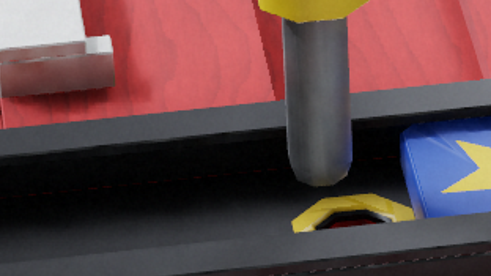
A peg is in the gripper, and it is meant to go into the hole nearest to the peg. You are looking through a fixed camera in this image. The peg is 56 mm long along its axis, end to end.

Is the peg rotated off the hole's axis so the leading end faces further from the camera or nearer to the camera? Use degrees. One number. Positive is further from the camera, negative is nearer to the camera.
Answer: -1
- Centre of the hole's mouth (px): (355, 228)
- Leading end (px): (320, 174)
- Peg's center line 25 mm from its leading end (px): (314, 25)
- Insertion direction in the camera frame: [0.01, 0.85, 0.53]
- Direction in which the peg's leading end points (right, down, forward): [0.01, 0.86, 0.51]
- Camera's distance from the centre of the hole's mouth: 61.4 cm
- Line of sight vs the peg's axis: 58°
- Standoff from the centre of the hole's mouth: 10 mm
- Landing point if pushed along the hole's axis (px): (323, 229)
